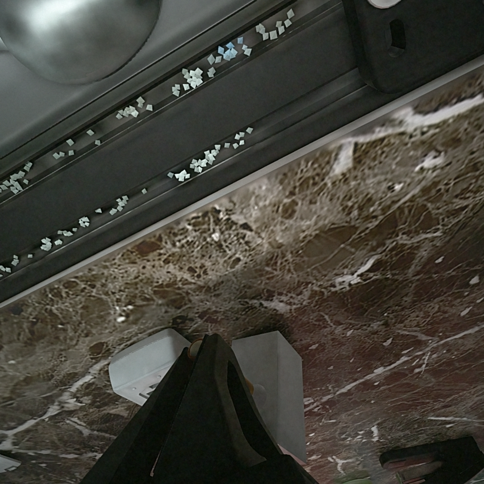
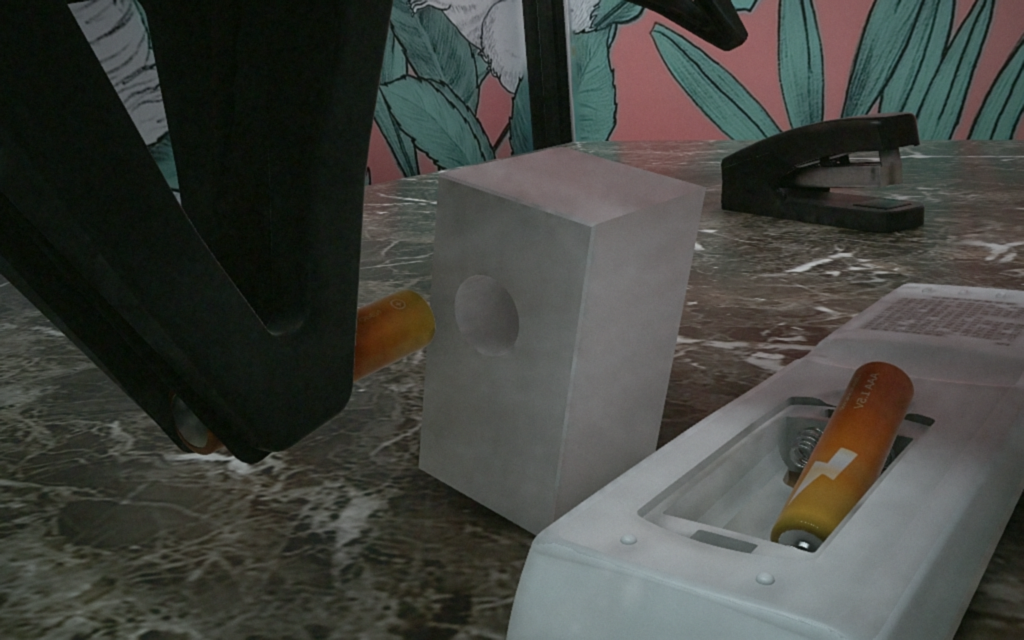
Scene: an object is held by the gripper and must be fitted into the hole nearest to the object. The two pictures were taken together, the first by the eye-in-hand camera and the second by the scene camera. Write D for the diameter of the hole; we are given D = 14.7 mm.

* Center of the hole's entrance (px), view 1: (254, 398)
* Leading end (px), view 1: (246, 392)
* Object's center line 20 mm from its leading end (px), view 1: (225, 373)
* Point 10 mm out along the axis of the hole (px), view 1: (245, 390)
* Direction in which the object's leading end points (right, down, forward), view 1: [0.51, 0.69, 0.52]
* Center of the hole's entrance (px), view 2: (485, 316)
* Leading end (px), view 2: (419, 315)
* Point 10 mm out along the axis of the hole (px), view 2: (447, 331)
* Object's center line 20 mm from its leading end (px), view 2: (326, 358)
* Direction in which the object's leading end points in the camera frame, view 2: [0.61, -0.32, 0.72]
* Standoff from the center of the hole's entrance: 13.7 mm
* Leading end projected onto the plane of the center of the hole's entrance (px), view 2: (473, 295)
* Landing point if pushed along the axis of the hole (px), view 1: (259, 402)

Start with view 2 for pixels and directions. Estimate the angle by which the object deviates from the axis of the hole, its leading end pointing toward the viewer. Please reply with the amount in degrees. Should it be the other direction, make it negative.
0.9

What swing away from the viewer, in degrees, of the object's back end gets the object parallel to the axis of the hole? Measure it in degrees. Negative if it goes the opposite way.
-0.9

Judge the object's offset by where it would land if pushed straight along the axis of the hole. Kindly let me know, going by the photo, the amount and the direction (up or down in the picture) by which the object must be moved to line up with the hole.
Down, 4.1 mm

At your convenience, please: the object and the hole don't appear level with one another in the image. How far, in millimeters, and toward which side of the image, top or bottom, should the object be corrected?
Toward the bottom, 4.1 mm

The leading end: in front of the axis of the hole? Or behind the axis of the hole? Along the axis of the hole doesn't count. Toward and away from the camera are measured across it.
Behind

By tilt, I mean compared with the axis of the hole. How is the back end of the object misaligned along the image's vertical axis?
Tilted down

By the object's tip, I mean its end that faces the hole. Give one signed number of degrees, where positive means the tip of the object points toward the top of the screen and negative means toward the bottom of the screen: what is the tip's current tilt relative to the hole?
3.1

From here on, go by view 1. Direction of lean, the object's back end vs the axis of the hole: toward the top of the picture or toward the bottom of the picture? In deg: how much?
Up, 1.8°
